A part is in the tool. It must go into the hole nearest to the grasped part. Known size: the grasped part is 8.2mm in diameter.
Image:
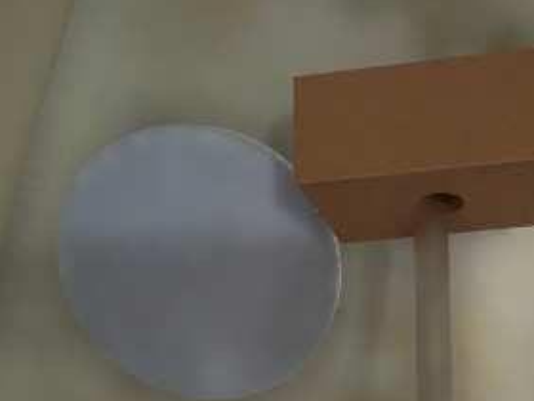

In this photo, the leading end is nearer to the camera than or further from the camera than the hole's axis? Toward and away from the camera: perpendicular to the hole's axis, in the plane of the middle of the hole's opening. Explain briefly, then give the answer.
Leading end at [431, 227], hole at [440, 203]
Gap along the axis ≈ 3.0 mm
Pushed straight in, it lands at [430, 215]
Its miss has a component of 11.2 px further from the camera
Scale that way ≈ 1.85 px/mm
Offset = 11.2 / 1.85 = 6.1 mm
Answer: Further
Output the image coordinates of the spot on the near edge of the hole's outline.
[440, 192]
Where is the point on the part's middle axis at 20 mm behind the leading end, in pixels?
[432, 307]
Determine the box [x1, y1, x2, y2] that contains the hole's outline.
[416, 192, 464, 214]
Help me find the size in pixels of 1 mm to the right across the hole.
4.3
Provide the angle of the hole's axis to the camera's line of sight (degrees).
65 degrees
